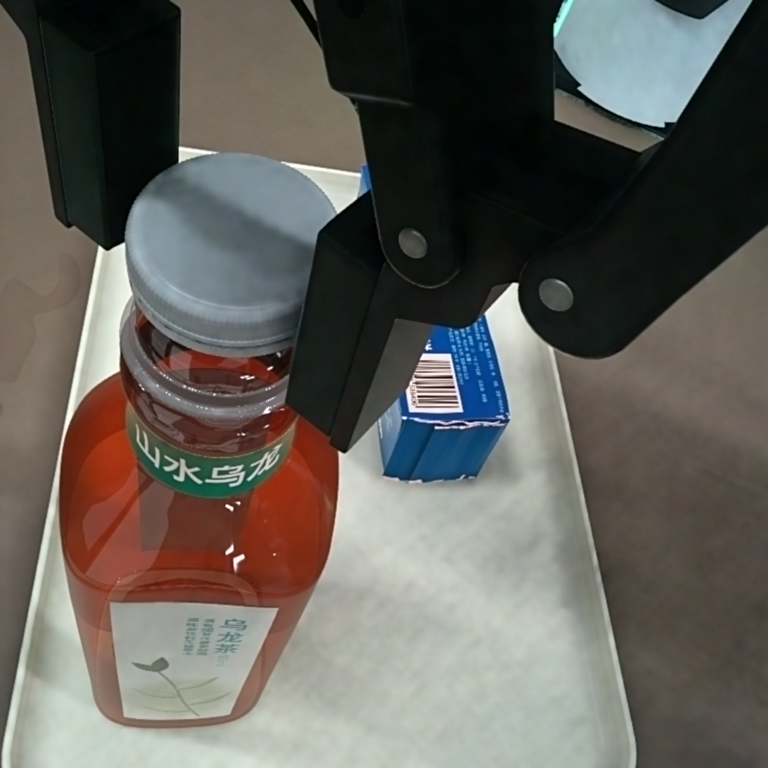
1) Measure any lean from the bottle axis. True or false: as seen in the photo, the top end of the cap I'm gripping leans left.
True
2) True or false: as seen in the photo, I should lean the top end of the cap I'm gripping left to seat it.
False
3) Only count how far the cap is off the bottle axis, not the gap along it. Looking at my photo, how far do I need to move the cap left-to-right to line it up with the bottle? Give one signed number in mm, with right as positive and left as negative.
-1.3 mm
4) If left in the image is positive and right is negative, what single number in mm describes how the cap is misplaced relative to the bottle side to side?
-1.3 mm
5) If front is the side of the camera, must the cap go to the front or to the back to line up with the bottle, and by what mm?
To the front, 1.7 mm.
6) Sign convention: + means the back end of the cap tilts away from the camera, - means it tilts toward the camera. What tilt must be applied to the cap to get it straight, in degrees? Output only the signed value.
+5
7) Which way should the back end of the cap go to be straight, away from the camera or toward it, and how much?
Away from the camera, 5 degrees.
